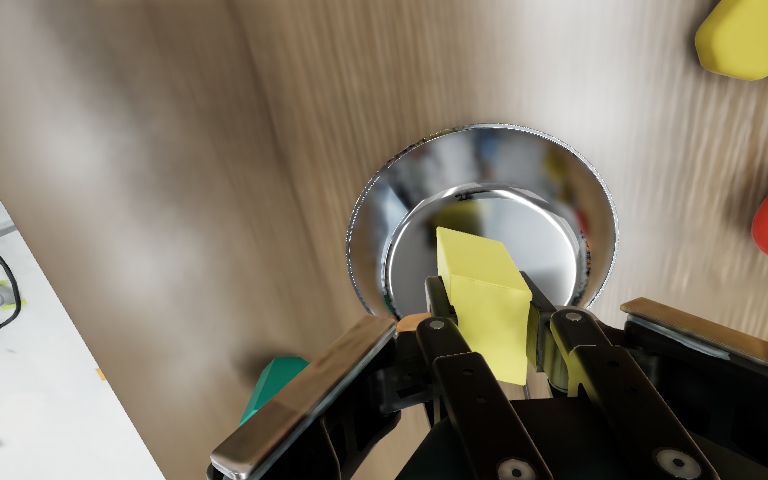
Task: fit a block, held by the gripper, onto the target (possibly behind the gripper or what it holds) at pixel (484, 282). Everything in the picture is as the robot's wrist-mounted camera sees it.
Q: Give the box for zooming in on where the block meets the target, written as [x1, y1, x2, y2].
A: [310, 30, 700, 420]
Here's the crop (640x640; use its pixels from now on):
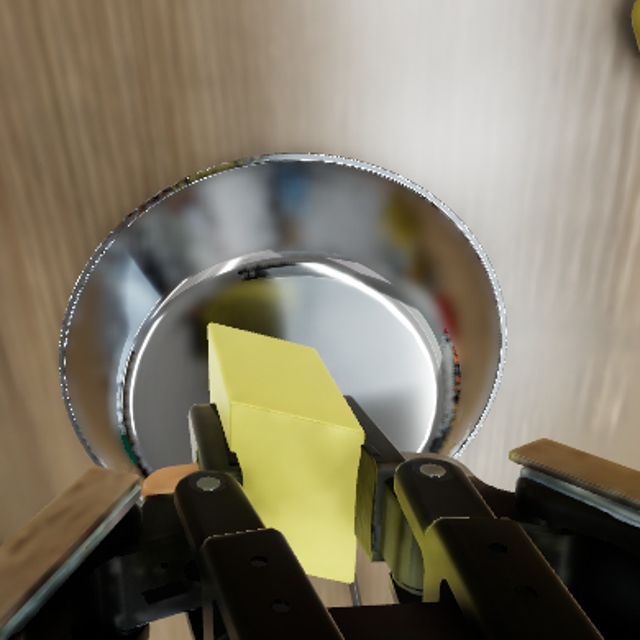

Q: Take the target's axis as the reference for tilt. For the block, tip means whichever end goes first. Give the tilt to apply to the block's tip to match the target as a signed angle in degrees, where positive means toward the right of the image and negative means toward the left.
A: +4°

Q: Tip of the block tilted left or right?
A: Left

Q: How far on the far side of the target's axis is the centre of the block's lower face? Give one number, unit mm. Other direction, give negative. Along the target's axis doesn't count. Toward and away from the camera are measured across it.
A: -14.5

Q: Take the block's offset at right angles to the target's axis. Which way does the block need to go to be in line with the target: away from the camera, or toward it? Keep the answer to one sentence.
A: It needs to go away from the camera.
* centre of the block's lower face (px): (261, 403)
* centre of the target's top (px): (285, 413)
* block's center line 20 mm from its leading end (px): (276, 445)
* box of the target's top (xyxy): [126, 263, 452, 535]
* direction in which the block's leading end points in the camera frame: [0.01, -0.42, 0.91]
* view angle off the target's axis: 33 degrees

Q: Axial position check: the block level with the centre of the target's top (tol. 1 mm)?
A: no
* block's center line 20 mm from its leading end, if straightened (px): (271, 448)
